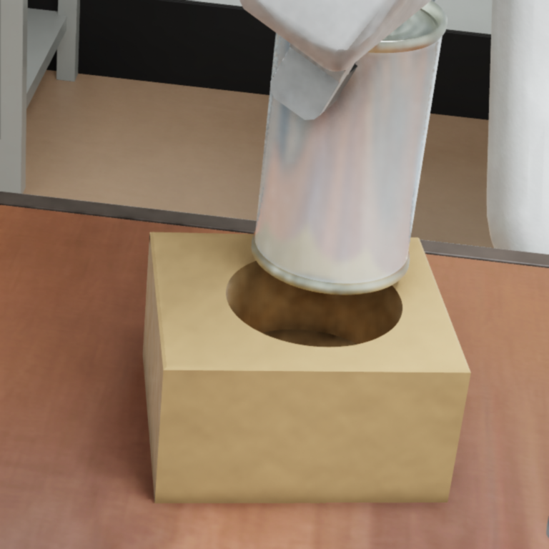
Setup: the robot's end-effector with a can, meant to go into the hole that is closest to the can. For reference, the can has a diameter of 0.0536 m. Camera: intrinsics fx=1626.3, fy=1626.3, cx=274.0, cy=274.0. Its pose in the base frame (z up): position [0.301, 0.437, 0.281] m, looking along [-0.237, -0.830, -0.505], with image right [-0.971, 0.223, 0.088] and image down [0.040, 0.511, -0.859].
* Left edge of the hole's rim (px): (226,287)
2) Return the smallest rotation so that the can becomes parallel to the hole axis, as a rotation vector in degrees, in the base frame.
[0, 1, 0]
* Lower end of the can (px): (330,254)
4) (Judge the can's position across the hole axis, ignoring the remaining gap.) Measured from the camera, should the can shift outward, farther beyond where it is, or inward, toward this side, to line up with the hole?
Inward
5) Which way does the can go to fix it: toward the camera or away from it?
Toward the camera, 19.6 mm.
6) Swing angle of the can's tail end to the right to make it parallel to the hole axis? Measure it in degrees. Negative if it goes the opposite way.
-0.4
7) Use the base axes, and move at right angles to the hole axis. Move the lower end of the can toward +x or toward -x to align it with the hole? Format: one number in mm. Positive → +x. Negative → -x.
+9.3
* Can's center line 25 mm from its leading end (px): (338,189)
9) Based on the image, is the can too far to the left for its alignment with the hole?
No
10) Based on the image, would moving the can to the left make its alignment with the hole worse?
No
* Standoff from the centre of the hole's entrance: 5.9 mm
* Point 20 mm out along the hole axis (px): (320,245)
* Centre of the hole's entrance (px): (314,298)
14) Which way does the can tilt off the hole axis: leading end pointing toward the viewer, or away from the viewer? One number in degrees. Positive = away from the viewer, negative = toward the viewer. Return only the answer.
-0.5
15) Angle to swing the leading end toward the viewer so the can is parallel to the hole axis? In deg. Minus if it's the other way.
-0.5
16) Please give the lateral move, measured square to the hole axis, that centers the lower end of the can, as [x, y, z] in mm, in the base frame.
[9.3, 17.6, 0.0]
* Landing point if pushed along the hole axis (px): (328,269)
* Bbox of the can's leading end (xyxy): [251, 217, 408, 295]
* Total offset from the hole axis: 19.9 mm
